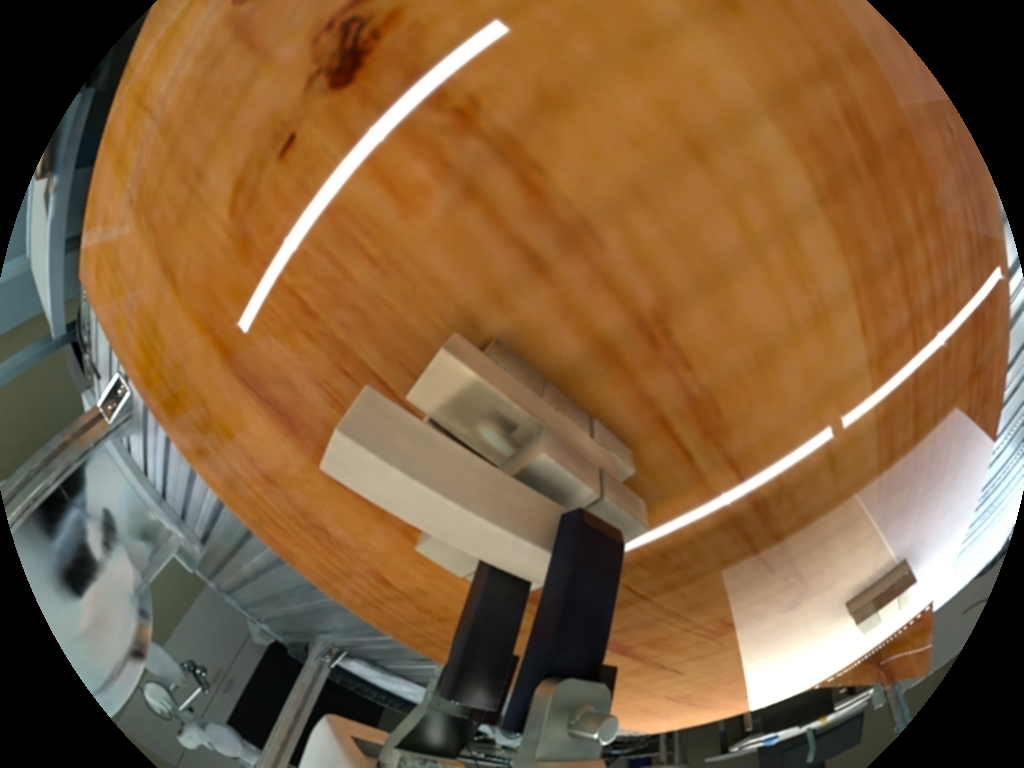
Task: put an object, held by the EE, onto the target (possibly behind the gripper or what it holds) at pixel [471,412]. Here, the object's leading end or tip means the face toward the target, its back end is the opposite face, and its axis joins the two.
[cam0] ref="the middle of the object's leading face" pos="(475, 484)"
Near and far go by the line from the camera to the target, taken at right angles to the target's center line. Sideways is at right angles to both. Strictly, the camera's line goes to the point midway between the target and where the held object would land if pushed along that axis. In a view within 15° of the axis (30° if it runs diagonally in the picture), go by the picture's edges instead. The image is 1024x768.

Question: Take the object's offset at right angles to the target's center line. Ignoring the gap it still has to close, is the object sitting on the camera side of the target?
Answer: No
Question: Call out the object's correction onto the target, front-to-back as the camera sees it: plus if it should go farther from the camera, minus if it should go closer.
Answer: -4 mm
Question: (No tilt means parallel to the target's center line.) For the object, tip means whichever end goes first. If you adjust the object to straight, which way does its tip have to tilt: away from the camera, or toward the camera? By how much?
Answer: Away from the camera, 15 degrees
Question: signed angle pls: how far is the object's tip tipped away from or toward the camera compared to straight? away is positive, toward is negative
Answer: -15°
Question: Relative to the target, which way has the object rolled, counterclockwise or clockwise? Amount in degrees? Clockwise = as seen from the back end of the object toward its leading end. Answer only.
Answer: 1° clockwise
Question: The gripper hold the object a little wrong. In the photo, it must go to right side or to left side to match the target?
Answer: Left side
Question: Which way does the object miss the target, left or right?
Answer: right
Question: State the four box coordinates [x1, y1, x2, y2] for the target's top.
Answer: [403, 345, 544, 468]
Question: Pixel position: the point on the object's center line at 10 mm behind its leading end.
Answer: (464, 516)
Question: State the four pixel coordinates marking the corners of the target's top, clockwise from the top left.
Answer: (441, 345), (544, 425), (497, 468), (403, 398)
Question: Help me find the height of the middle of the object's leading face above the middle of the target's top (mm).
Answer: 25
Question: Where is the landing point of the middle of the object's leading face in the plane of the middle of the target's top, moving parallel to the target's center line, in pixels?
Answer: (494, 432)
